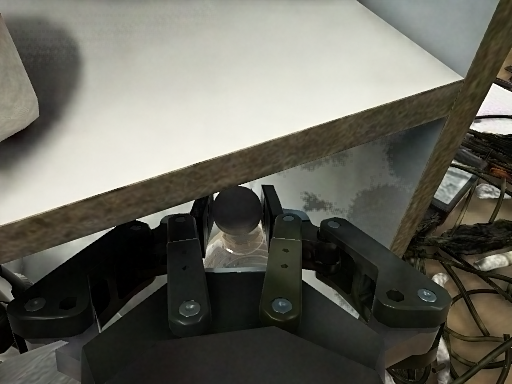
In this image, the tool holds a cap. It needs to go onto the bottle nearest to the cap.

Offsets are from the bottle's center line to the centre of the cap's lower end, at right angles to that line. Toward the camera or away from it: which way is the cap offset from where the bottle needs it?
Away
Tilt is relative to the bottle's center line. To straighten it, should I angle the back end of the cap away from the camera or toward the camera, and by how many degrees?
Away from the camera, 14 degrees
